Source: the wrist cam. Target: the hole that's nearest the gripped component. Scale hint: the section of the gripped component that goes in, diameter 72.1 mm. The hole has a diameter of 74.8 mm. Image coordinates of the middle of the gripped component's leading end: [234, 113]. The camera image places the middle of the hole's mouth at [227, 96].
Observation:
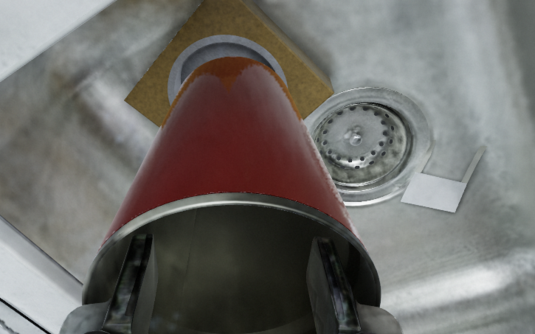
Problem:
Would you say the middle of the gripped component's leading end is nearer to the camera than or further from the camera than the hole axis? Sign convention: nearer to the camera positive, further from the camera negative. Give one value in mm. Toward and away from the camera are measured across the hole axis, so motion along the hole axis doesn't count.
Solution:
10

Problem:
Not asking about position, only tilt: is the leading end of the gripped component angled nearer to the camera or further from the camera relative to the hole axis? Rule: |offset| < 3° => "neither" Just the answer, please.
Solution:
neither

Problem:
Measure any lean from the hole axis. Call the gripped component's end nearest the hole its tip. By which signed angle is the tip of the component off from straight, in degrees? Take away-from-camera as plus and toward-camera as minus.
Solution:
+2°

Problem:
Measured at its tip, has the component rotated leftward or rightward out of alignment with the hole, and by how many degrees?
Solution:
Leftward, 4°

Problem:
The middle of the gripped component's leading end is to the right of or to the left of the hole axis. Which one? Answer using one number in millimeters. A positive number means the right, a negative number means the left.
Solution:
6

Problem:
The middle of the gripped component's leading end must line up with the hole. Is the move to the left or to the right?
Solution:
Left
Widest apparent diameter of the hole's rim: 108 px
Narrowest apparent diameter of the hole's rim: 99 px
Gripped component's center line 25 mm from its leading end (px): [234, 133]
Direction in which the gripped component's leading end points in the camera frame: [-0.04, -0.56, 0.83]
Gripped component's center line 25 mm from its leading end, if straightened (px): [230, 134]
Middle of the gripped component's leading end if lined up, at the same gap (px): [220, 125]
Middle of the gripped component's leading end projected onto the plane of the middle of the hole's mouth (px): [239, 85]
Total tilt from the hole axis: 5°
